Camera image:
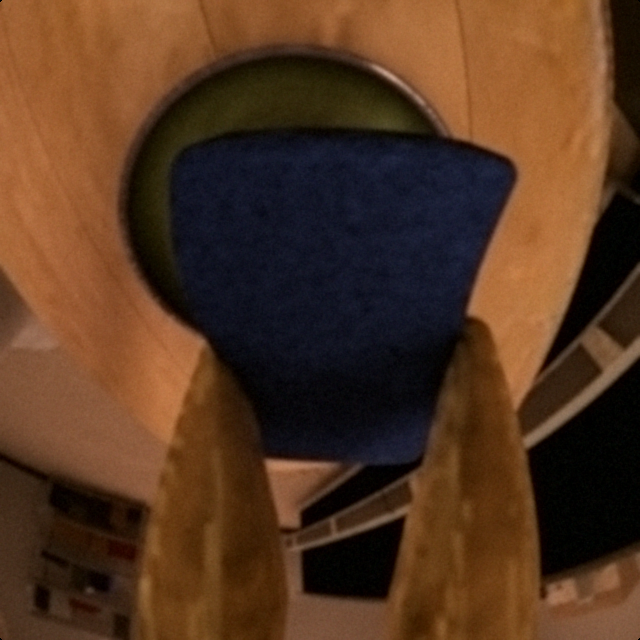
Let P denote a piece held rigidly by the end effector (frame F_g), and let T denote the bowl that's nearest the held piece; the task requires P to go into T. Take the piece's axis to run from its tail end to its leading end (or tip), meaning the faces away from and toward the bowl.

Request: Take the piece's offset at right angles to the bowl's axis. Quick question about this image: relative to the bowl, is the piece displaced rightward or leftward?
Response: It's displaced rightward.

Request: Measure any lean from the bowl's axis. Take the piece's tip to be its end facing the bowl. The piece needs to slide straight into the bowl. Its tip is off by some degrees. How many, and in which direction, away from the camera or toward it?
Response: 3.8 degrees, away from the camera.

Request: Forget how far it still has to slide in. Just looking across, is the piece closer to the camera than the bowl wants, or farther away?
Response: closer

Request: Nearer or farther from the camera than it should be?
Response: nearer

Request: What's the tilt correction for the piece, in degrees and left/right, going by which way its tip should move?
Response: 5.3° left
